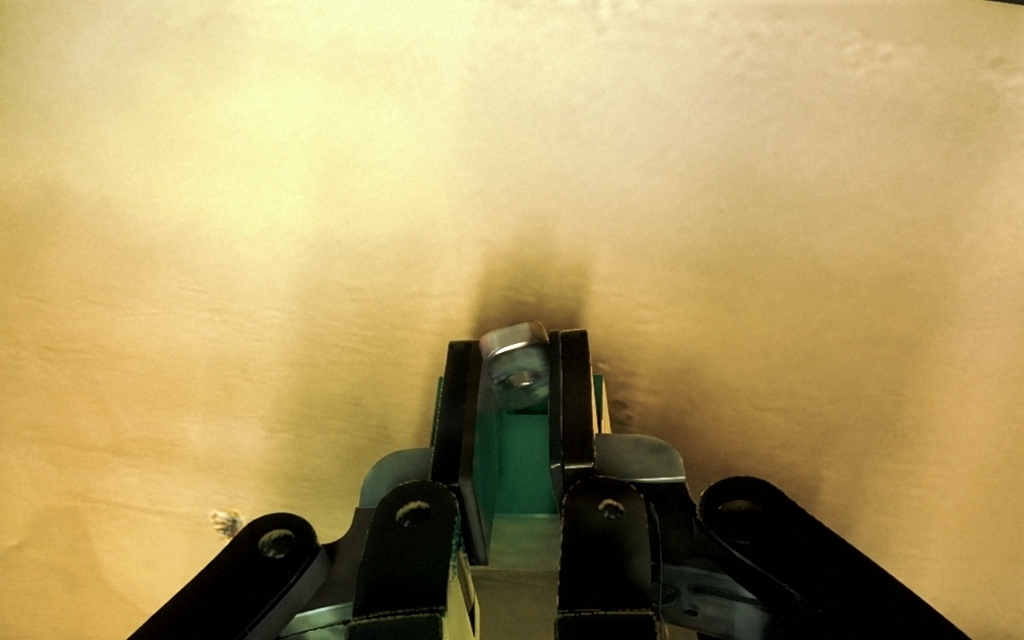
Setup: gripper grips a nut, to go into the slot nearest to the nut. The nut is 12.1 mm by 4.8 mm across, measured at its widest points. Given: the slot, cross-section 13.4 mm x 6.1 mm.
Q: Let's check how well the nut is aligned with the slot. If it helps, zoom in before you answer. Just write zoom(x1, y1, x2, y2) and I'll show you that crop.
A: zoom(420, 270, 610, 460)
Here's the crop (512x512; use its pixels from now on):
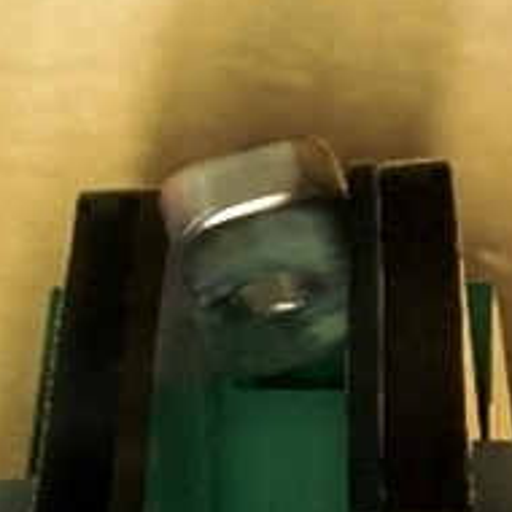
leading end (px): [288, 340]
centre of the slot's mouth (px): [322, 354]
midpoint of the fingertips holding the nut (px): [278, 291]
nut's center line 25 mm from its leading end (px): [248, 181]
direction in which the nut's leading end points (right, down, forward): [0.12, 0.48, 0.87]
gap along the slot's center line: 3 mm
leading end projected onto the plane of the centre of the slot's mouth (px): [294, 364]
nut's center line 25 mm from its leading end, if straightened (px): [238, 148]
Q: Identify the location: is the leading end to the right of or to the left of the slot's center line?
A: left
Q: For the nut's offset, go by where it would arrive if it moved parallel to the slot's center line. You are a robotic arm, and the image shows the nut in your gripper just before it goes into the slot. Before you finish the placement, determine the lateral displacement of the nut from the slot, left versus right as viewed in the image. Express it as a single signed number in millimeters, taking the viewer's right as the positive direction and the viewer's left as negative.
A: -2 mm
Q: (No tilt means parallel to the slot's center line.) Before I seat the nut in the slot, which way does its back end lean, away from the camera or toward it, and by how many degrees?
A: Toward the camera, by 6.0 degrees.
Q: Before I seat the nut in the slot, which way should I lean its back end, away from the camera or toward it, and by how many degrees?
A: Away from the camera, by 6.0 degrees.
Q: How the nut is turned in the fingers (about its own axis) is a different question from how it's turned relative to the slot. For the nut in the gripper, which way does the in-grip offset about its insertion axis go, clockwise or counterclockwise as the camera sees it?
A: counterclockwise
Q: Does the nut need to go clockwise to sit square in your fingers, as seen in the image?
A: Yes
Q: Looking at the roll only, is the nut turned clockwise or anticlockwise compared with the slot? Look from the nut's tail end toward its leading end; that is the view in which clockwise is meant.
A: anticlockwise
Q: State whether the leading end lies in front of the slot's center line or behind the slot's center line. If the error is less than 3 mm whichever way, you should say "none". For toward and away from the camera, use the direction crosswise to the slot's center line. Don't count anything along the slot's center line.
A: none
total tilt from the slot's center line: 6.0°
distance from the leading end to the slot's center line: 2 mm
